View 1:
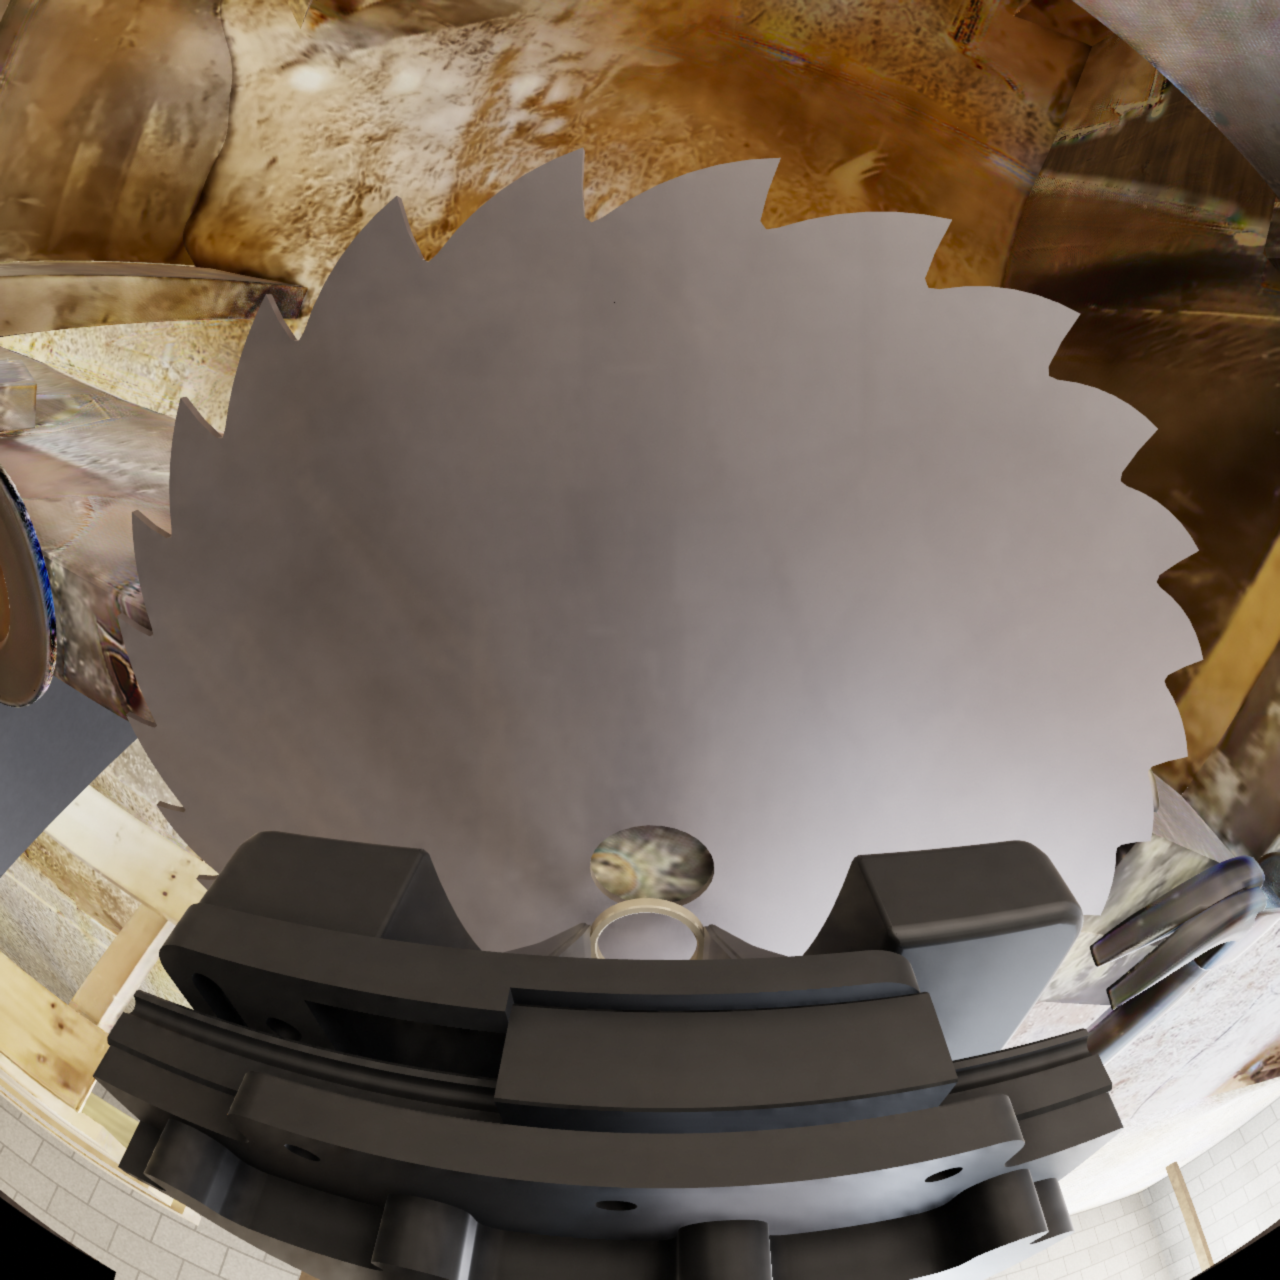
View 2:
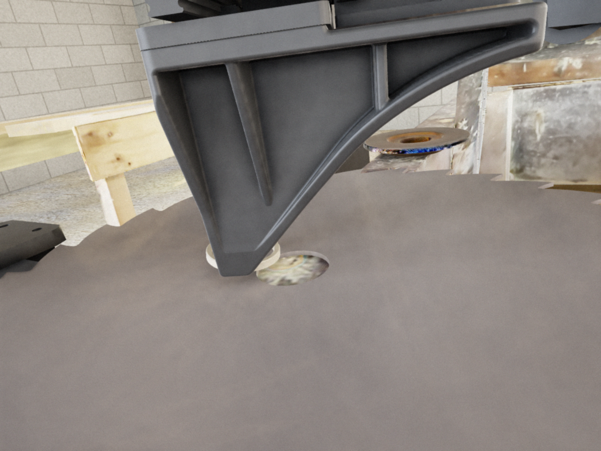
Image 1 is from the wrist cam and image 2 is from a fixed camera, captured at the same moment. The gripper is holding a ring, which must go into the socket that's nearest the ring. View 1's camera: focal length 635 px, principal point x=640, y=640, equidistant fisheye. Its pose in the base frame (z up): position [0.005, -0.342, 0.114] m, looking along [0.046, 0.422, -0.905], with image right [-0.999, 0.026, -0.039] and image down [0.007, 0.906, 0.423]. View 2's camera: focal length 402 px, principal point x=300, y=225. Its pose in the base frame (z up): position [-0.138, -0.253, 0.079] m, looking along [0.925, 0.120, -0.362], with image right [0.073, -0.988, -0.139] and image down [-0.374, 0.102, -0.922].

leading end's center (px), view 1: x=647, y=941
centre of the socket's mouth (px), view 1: x=652, y=870
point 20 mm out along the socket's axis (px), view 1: x=649, y=933
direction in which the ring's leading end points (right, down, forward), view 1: [0.02, -0.27, 0.96]
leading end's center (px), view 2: x=243, y=254
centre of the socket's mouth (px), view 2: x=292, y=266
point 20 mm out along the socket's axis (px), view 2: x=285, y=222
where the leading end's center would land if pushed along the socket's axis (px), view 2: x=246, y=269
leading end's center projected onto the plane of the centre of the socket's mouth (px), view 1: x=648, y=921
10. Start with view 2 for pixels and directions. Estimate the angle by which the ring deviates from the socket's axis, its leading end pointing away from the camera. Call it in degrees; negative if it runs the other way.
3
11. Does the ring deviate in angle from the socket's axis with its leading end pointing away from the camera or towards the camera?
away
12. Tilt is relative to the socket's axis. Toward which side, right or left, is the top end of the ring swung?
right
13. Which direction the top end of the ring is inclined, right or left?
It is inclined to the right.
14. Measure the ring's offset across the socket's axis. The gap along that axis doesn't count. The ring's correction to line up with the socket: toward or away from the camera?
Toward
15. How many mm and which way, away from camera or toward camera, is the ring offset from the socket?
5.8 mm away from the camera.
